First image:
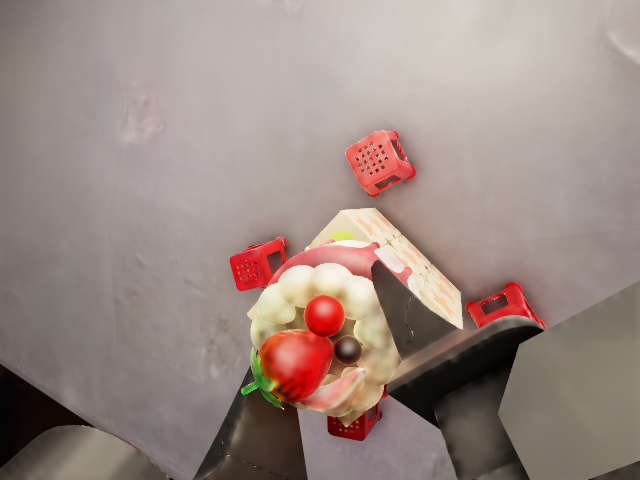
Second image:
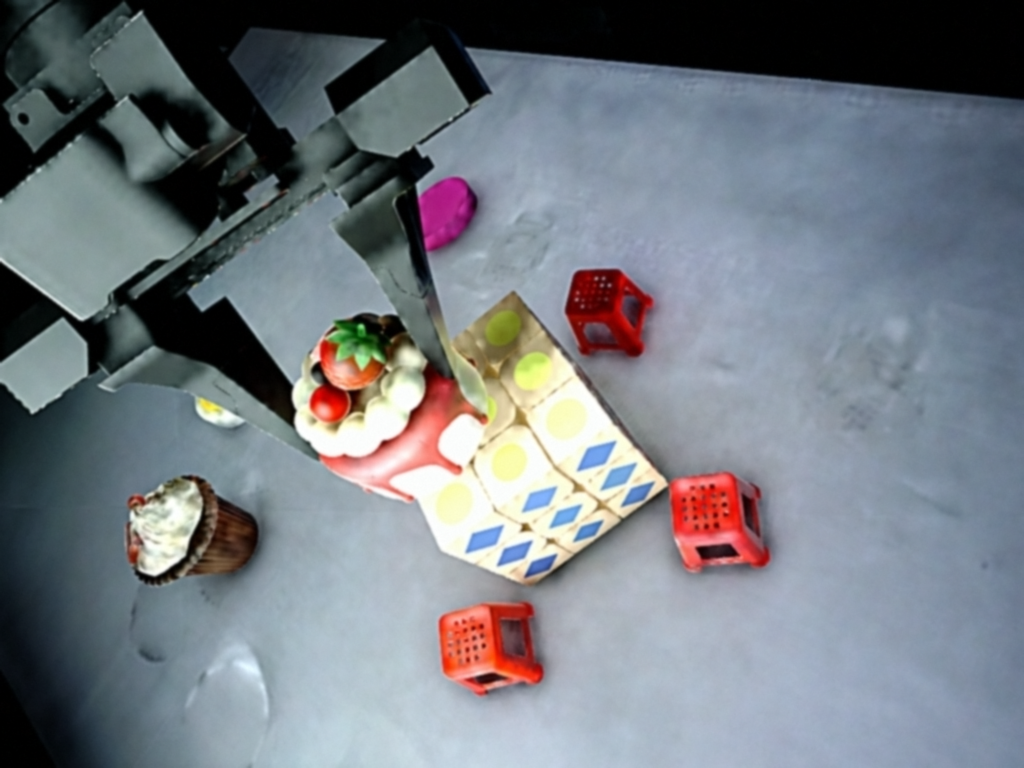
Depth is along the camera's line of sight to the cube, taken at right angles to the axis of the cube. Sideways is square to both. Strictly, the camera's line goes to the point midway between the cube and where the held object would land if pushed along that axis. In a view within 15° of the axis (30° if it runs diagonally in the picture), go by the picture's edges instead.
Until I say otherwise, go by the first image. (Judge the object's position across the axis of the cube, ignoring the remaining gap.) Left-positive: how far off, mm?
-13 mm
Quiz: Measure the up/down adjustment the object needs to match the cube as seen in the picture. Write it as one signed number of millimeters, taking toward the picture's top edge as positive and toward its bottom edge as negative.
-15 mm
